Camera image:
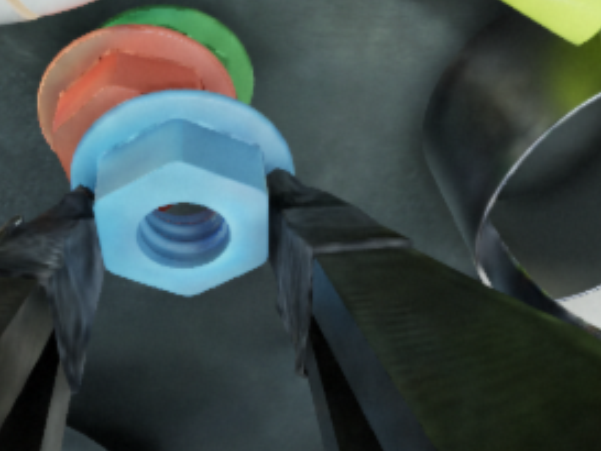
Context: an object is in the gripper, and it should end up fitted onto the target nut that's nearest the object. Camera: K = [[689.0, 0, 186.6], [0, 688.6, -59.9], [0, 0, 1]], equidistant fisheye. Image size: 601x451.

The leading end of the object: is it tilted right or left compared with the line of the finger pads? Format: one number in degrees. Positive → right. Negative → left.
-1
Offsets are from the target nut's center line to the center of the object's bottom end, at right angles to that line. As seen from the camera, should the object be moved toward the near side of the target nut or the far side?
near
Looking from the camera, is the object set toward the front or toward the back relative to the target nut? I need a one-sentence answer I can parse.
It is set toward the back.
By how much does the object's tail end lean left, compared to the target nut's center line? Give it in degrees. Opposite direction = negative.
0
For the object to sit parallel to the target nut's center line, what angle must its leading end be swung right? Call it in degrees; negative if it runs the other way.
0
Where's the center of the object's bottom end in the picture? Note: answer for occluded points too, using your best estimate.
[182, 178]
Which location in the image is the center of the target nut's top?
[135, 156]
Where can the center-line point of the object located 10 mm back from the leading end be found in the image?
[183, 222]
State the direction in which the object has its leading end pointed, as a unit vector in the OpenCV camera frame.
[-0.02, -0.33, 0.94]
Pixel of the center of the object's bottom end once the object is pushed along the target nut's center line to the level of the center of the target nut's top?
[182, 168]
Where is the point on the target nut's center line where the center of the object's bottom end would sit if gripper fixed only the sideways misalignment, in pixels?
[134, 167]
